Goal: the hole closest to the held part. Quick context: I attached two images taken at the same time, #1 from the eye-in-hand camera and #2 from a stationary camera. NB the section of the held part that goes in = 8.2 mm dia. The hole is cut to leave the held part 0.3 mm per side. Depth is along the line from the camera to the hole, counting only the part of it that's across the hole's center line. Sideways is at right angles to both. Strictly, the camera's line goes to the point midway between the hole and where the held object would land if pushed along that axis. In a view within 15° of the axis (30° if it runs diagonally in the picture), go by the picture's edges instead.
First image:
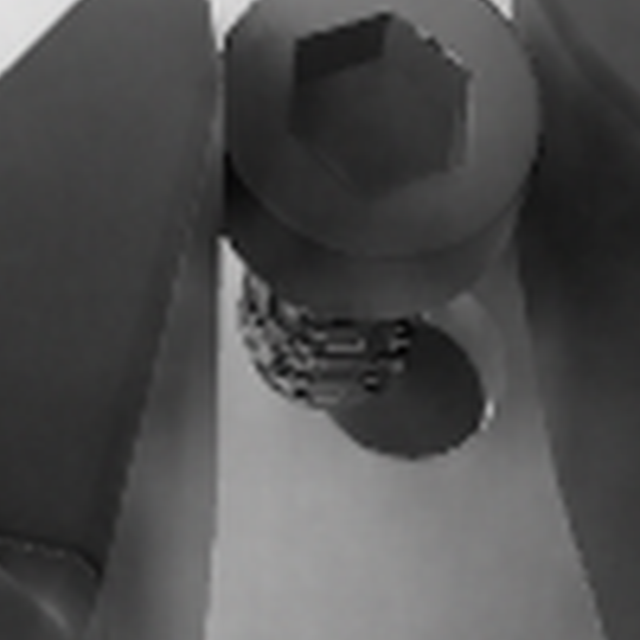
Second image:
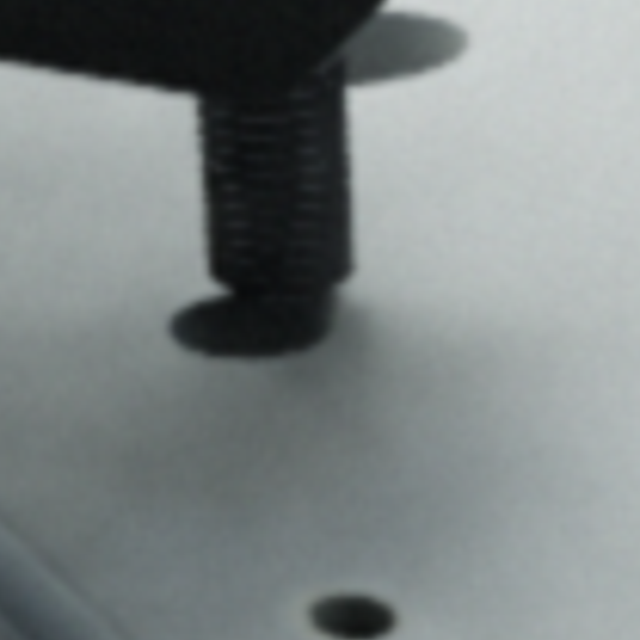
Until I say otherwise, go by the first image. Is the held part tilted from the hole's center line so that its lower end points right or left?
Left
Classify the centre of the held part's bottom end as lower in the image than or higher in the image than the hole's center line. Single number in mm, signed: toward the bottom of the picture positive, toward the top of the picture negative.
-1.5
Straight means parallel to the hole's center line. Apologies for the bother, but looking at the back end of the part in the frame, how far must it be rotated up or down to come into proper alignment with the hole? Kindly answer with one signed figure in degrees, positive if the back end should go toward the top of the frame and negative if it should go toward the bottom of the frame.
-5°
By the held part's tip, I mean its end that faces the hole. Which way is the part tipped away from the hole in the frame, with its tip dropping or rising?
dropping
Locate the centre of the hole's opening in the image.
(407, 363)
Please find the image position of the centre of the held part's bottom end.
(324, 324)
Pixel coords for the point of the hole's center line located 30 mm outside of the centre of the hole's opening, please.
(450, 193)
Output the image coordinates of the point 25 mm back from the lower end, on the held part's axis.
(371, 128)
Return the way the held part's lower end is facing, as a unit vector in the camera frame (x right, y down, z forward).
[0.03, 0.51, 0.86]
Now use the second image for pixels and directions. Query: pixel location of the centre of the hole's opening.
(248, 323)
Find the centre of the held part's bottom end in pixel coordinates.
(279, 270)
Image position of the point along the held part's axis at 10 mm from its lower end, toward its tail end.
(272, 132)
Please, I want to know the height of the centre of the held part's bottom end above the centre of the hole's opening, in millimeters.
1.9 mm
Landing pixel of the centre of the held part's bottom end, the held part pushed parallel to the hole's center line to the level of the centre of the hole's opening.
(283, 296)
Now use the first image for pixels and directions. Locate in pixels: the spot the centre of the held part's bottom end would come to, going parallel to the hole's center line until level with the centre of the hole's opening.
(323, 333)
